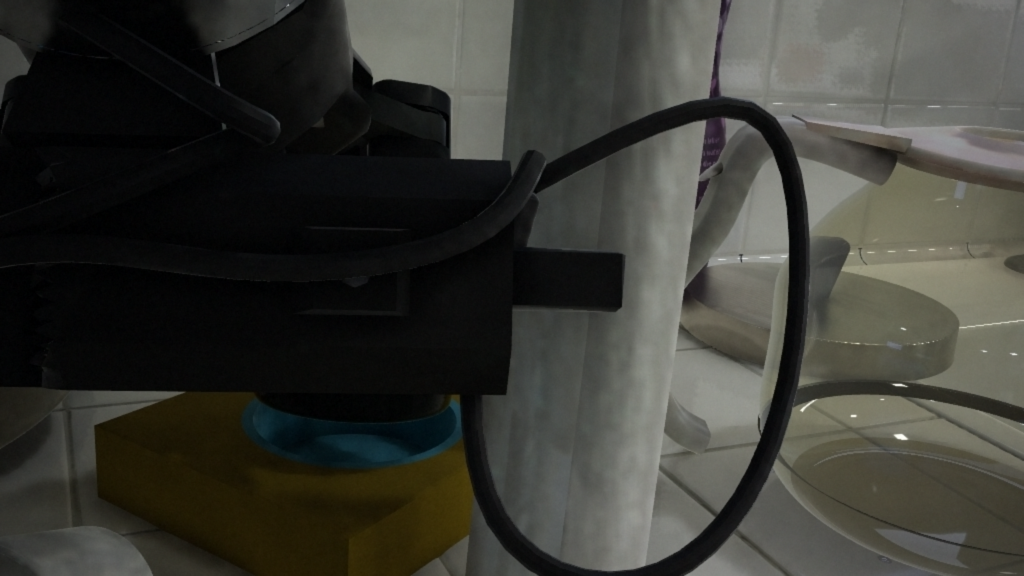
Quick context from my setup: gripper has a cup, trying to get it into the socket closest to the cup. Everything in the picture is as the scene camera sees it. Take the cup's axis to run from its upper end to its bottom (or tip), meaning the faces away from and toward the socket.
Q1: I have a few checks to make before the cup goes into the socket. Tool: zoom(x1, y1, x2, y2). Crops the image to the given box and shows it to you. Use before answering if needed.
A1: zoom(130, 126, 580, 576)
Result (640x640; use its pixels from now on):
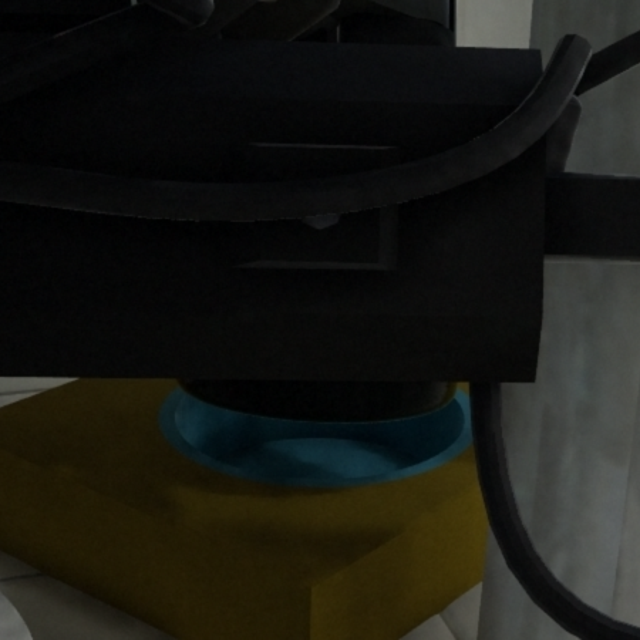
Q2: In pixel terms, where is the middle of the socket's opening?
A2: [321, 413]
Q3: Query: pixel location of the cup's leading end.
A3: [316, 392]
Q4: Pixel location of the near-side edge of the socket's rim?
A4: [320, 479]
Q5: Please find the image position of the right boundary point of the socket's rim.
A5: [464, 414]
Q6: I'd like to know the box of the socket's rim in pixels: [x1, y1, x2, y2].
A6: [174, 359, 464, 478]
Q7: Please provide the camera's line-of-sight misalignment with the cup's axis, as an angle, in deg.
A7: 77°
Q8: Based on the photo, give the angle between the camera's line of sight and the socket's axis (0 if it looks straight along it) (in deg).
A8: 65°
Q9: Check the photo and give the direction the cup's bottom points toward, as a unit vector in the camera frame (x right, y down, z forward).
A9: [-0.09, 0.99, 0.10]
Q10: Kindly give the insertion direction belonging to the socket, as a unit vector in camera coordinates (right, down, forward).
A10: [-0.07, 0.95, 0.29]
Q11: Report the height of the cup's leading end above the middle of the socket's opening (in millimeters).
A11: 11.7 mm
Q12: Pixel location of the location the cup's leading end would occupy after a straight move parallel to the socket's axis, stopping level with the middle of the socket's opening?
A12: [315, 435]
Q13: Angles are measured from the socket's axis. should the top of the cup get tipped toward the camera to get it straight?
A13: yes
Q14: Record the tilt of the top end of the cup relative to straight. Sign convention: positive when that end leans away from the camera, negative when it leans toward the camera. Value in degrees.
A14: 11°
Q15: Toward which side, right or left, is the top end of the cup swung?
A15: right
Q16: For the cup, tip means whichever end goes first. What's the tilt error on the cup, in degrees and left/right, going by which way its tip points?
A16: 2° left
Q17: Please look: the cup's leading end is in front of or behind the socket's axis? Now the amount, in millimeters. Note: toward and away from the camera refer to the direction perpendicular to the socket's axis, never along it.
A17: In front, 13.4 mm
